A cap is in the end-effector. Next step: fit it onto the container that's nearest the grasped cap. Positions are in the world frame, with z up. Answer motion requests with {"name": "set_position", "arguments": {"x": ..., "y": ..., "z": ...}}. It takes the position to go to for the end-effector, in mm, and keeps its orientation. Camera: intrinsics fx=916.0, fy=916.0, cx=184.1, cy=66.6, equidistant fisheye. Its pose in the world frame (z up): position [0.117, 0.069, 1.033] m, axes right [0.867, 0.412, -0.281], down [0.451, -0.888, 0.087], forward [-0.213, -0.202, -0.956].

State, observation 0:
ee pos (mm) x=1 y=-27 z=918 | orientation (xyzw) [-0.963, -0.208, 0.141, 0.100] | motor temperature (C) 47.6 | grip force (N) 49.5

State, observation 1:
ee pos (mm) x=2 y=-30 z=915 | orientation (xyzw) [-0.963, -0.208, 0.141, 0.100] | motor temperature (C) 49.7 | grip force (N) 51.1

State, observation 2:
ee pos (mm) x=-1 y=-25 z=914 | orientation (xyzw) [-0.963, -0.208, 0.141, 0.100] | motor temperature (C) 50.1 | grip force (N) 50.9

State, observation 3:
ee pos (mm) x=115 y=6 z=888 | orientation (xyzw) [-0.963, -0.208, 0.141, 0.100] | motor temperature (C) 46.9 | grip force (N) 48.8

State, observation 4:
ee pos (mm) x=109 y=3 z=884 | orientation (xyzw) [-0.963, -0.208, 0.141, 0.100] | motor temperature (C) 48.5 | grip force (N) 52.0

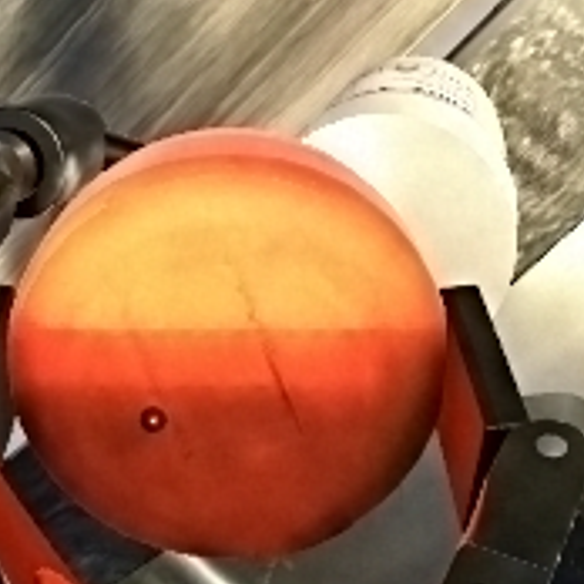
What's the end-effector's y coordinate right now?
3 mm
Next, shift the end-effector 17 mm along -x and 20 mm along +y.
{"name": "set_position", "arguments": {"x": 92, "y": 23, "z": 884}}
